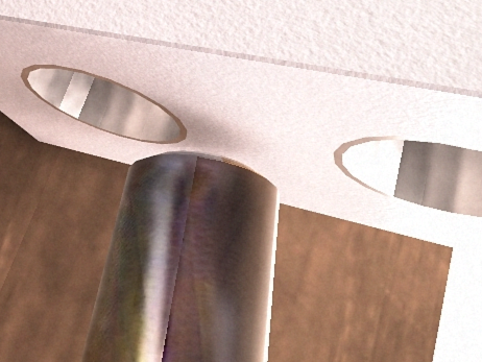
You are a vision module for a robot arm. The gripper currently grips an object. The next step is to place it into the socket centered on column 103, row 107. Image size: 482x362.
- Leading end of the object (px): (204, 172)
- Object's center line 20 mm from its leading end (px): (190, 259)
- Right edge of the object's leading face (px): (267, 187)
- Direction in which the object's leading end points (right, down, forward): [0.19, -0.87, 0.46]
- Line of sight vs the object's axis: 70°
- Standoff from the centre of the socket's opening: 9.4 mm
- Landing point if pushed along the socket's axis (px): (216, 136)
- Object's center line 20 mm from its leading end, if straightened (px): (178, 257)
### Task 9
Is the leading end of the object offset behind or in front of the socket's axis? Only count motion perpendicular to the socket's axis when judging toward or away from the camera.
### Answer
In front
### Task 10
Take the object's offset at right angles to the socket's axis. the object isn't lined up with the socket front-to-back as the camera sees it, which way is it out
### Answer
forward, toward the camera
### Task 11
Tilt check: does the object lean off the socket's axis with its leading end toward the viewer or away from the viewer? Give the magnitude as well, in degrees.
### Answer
7° away
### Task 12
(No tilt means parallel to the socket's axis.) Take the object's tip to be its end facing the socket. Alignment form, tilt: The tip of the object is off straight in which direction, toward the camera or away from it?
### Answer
The tip is off straight by 7° away from the camera.
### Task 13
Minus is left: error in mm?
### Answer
28.6 mm
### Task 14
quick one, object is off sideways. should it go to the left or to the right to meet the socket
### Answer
to the left
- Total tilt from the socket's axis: 10°
